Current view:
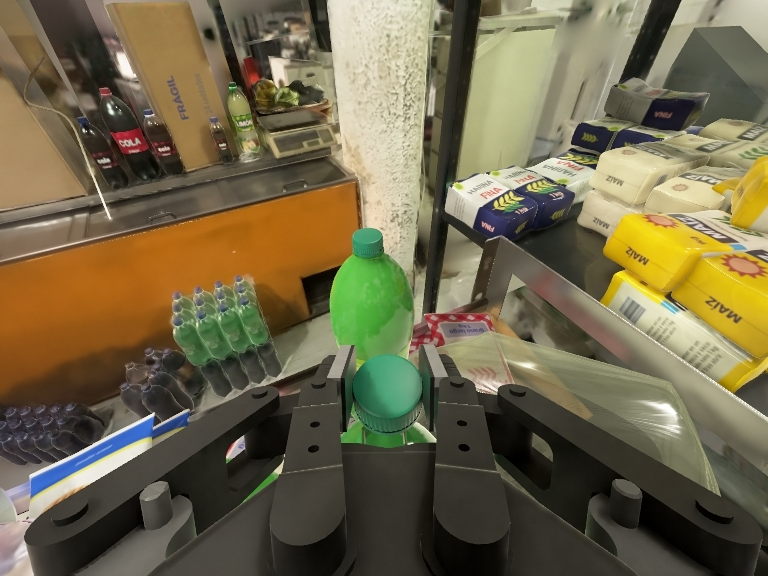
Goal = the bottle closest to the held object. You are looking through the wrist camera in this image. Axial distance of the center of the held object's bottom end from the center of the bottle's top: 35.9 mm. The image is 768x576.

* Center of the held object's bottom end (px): (388, 400)
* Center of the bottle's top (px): (384, 435)
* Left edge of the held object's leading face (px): (354, 402)
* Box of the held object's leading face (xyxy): [354, 370, 422, 435]
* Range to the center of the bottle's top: 18.8 cm
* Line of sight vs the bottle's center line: 24°
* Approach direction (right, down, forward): [0.02, 0.75, 0.66]
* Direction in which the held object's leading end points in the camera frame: [0.02, 0.71, 0.71]
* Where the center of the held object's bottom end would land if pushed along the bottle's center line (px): (389, 435)
